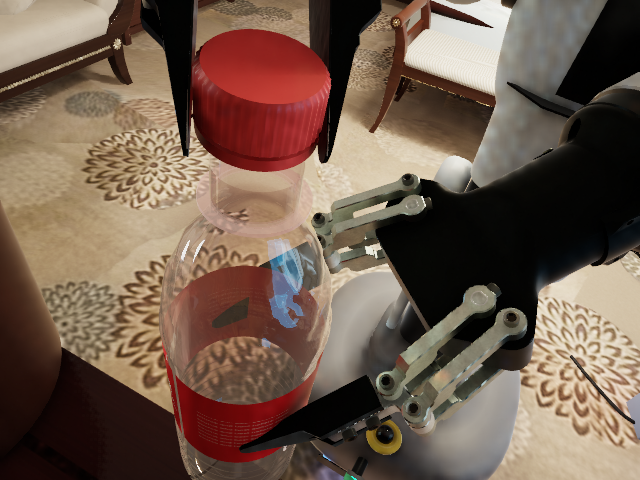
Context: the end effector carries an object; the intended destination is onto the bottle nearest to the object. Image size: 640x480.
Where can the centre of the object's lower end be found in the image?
x=257, y=127

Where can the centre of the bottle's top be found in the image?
x=255, y=192

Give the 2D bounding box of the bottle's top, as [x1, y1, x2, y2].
[196, 158, 312, 232]

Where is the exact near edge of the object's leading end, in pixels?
x=254, y=171

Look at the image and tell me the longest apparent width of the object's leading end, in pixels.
126 px

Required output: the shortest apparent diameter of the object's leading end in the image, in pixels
81 px

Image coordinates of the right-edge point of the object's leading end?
x=318, y=135

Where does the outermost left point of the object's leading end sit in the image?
x=194, y=118

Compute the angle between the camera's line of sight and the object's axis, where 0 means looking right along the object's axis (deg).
50.3°

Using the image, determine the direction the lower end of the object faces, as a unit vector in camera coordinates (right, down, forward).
[-0.19, 0.59, 0.79]

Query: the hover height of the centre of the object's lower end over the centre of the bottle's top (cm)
2.09 cm

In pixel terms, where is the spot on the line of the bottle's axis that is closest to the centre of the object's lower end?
x=261, y=127

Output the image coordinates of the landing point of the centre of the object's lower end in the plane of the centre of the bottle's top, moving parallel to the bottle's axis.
x=252, y=192

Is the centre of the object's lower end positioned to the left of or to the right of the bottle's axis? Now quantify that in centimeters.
left, 0.08 cm

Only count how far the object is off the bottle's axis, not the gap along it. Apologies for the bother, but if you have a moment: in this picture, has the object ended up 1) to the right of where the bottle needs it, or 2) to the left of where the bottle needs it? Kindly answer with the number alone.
2

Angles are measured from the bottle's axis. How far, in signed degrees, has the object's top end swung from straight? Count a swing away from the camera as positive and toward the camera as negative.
-8.1°

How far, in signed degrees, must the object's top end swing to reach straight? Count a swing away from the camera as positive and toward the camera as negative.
+8.1°

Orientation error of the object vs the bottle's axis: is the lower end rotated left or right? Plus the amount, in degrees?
left, 1.5°
